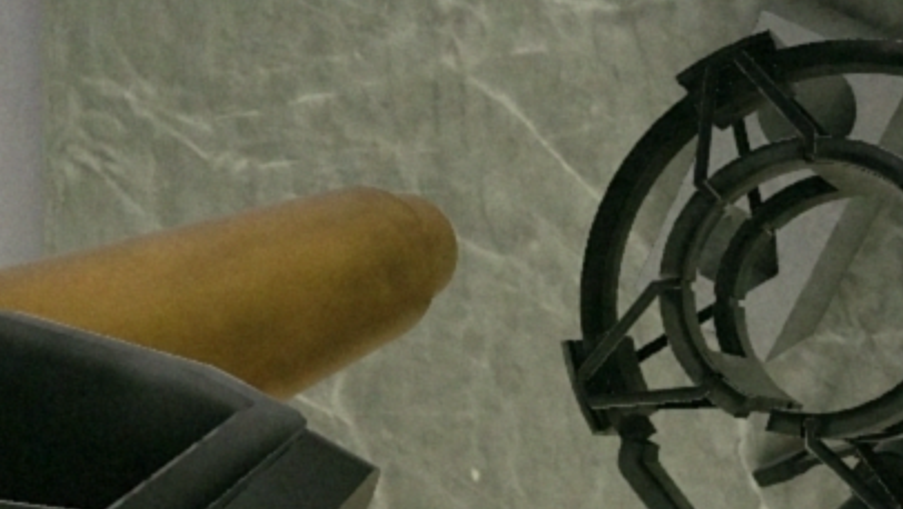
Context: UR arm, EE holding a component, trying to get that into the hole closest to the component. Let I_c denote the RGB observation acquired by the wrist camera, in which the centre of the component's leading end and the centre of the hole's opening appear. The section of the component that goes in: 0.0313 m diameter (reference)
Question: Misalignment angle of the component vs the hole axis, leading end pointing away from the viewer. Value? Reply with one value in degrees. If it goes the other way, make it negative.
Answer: 10
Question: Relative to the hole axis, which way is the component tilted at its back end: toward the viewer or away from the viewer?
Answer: toward
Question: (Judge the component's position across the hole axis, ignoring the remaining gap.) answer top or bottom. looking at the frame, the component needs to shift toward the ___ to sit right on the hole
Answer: top
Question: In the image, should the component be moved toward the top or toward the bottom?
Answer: Top
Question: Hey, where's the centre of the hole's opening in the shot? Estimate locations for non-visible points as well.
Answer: [805, 110]
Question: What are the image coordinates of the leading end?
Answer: [405, 248]
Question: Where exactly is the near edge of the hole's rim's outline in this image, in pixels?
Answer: [854, 95]
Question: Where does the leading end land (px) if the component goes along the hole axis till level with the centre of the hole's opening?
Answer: [810, 124]
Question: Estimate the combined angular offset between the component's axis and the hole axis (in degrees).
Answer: 10
